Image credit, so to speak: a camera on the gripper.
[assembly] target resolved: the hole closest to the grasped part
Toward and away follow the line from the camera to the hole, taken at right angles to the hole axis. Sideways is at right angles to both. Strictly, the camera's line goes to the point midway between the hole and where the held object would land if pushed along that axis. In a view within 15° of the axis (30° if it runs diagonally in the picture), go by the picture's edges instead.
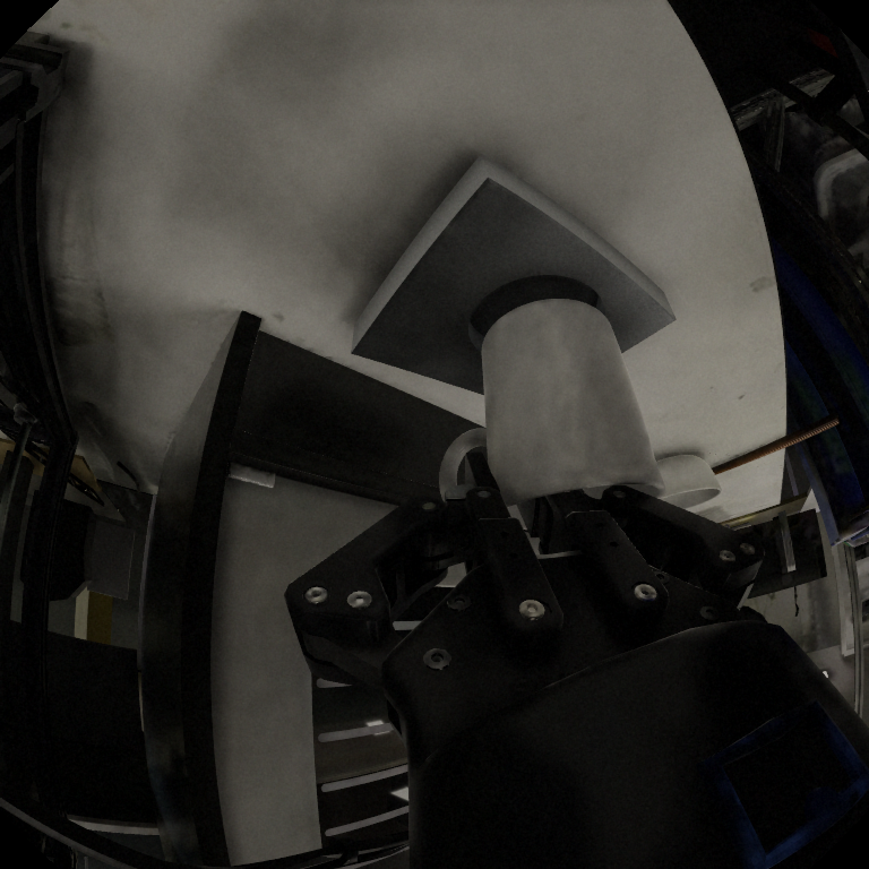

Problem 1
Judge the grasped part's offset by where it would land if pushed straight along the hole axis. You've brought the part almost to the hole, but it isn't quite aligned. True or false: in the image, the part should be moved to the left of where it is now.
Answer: True

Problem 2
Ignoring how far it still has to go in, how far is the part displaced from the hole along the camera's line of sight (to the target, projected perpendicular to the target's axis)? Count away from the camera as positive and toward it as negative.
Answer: +2.3 mm

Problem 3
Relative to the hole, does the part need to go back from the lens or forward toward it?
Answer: Forward toward the lens, 2.3 mm.
